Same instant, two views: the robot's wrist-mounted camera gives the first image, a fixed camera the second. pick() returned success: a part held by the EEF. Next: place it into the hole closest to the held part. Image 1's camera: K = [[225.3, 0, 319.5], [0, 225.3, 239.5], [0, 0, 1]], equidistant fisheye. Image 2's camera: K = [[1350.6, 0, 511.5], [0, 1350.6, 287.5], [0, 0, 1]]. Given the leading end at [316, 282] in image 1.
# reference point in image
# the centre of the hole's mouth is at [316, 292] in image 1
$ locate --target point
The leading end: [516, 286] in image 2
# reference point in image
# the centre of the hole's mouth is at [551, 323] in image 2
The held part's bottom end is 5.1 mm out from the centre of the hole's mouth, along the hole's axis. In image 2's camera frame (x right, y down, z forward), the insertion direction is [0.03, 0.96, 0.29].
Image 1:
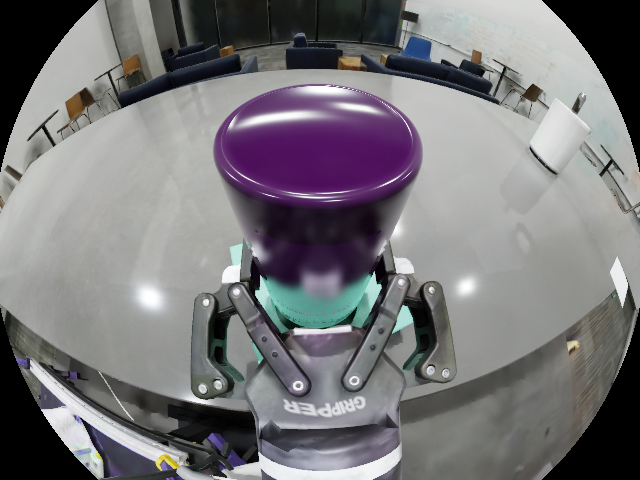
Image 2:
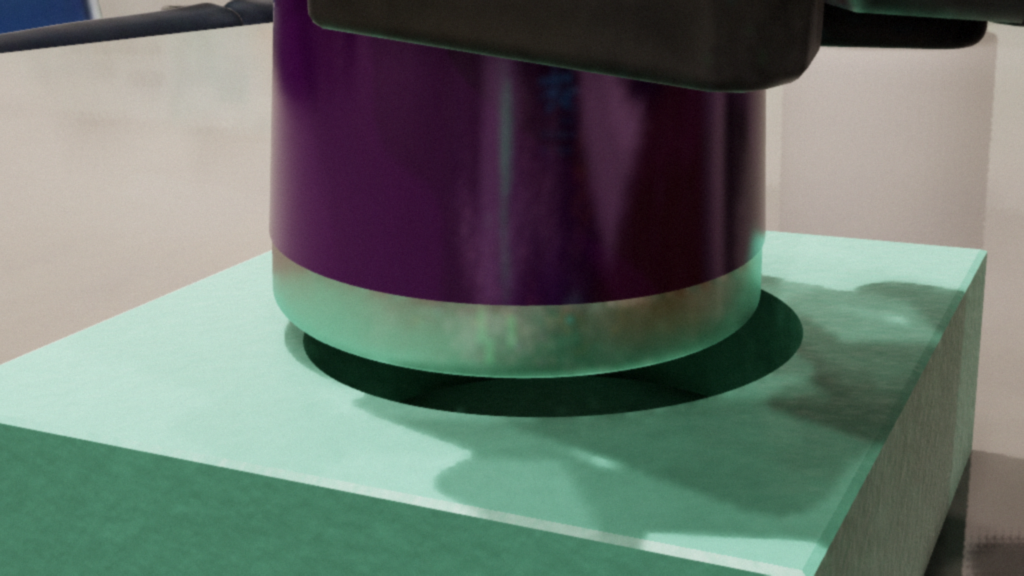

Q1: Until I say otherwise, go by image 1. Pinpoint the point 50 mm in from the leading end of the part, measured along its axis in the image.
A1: [316, 260]

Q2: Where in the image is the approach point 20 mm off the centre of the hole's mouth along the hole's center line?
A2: [316, 284]

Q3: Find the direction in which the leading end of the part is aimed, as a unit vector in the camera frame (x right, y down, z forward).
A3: [-0.02, 0.48, 0.88]

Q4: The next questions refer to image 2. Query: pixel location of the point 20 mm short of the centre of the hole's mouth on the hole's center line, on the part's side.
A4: [549, 209]

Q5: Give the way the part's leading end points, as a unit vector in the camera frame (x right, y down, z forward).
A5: [-0.01, 0.94, 0.33]

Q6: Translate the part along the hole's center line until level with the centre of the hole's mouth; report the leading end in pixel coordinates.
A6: [517, 314]

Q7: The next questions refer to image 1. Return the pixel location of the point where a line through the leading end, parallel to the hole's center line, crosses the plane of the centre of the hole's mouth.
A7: [316, 284]

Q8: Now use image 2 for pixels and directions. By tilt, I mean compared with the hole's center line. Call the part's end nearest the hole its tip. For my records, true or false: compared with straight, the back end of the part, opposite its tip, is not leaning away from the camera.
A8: True

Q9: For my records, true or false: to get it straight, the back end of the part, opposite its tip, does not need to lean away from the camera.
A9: False

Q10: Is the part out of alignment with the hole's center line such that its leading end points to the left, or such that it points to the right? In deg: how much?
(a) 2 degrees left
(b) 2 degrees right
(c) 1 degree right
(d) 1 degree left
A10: a

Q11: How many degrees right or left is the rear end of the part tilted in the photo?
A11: 2° right.

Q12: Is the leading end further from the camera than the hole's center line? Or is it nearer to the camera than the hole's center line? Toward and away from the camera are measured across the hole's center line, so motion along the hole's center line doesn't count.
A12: further

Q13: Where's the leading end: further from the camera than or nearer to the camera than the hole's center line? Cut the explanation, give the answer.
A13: further

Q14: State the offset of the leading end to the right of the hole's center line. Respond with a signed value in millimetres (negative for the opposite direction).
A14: -5.9

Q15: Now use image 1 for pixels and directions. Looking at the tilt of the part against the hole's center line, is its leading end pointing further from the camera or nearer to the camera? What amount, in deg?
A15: further, 3 degrees

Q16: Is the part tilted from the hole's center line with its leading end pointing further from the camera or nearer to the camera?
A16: further
